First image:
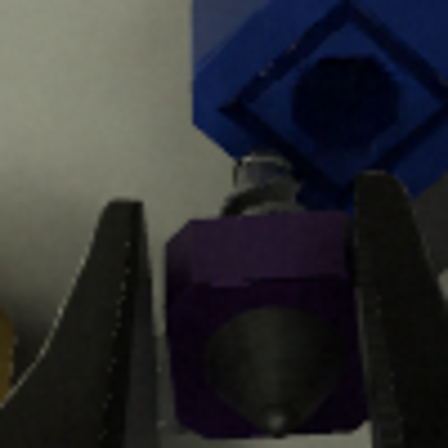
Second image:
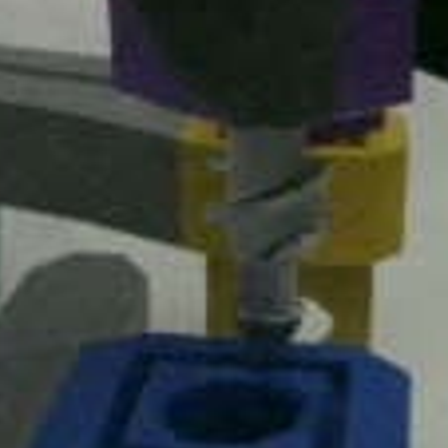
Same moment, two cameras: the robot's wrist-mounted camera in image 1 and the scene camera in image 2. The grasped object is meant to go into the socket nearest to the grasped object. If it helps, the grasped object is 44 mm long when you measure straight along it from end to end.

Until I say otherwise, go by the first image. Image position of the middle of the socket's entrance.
(346,107)
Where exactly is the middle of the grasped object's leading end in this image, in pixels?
(262,163)
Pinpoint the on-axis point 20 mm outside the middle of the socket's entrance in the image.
(362,206)
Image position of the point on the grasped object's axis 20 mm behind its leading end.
(269,273)
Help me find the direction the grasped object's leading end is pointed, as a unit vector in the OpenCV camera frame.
[0.03, -0.60, 0.80]
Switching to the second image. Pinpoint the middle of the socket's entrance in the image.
(229,405)
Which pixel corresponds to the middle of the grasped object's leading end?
(268,334)
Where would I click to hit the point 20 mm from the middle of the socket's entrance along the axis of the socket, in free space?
(227,190)
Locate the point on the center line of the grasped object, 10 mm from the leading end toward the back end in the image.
(267,234)
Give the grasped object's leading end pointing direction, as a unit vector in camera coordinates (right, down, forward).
[-0.07, 0.90, 0.43]
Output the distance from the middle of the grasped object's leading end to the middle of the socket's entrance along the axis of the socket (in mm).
1.7
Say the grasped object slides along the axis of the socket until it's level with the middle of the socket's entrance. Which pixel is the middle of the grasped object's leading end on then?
(268,350)
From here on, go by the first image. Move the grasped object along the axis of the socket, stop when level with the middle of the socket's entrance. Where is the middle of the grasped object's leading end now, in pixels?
(261,155)
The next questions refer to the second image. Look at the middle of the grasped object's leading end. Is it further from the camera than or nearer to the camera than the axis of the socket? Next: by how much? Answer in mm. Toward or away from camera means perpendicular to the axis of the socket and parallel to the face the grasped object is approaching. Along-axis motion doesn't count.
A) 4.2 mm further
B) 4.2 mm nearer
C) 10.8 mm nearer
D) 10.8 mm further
D
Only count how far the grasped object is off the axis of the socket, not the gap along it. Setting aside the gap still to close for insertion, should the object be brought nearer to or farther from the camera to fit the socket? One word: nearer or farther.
nearer
